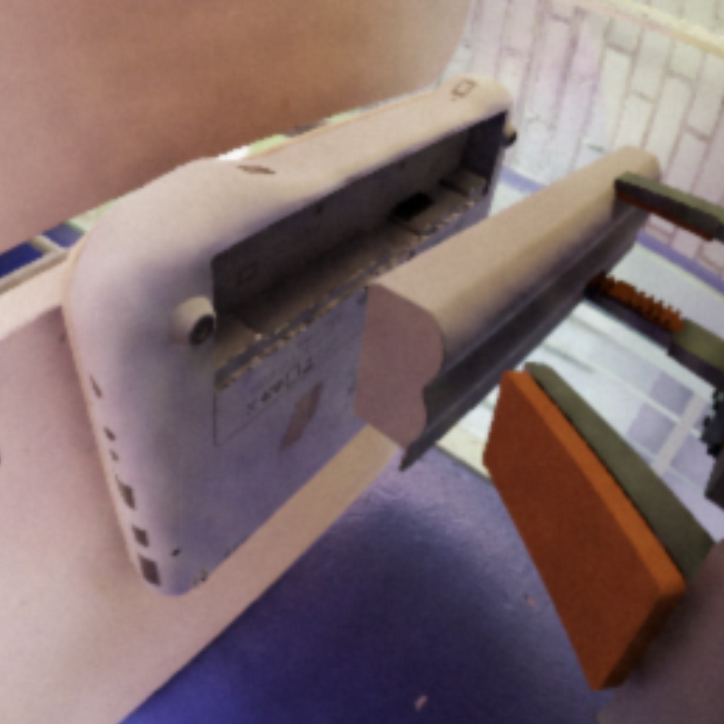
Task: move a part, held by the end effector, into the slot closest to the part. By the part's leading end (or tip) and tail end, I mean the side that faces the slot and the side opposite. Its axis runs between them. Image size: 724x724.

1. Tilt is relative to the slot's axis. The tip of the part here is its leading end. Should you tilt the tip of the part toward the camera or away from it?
toward
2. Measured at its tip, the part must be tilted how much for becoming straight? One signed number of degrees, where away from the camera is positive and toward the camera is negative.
-7°
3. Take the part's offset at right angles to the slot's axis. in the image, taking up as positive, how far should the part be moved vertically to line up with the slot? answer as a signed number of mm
-14.3 mm
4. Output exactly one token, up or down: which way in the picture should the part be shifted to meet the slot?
down
